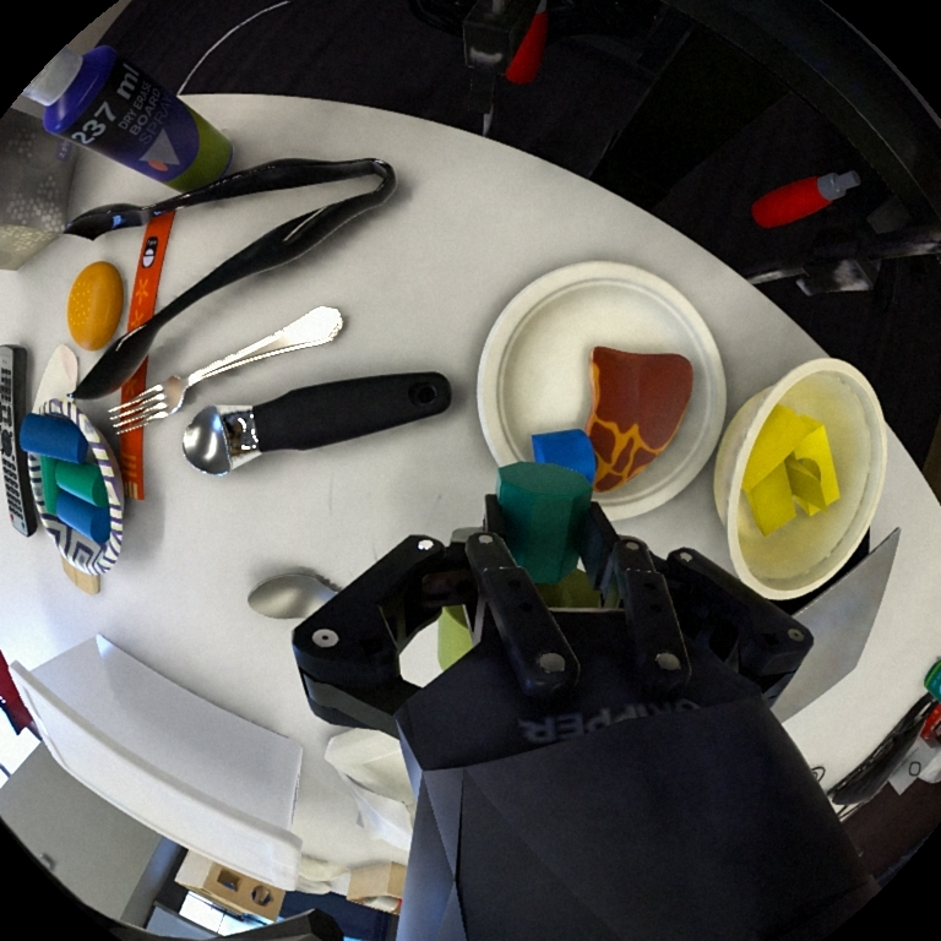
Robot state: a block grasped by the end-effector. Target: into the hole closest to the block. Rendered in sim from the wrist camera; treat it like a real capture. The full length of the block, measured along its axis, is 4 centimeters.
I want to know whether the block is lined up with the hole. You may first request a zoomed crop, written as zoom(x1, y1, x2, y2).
zoom(410, 430, 650, 670)
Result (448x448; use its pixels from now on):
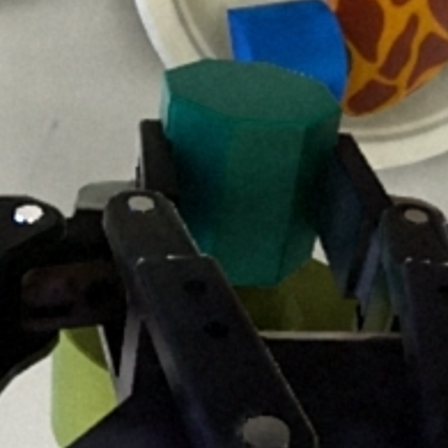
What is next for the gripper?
Tilt the block's tail end 5° away from the viewer, pivoting on its leading end. Shift the block 2.2 mm away from the viewer. Then slide it straight in.
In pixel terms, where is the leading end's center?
(228, 241)
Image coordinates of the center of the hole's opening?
(217, 301)
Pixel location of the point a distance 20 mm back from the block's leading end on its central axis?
(240, 168)
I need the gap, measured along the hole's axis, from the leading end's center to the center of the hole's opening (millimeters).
18.3 mm
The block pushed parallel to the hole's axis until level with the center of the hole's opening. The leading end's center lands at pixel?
(218, 306)
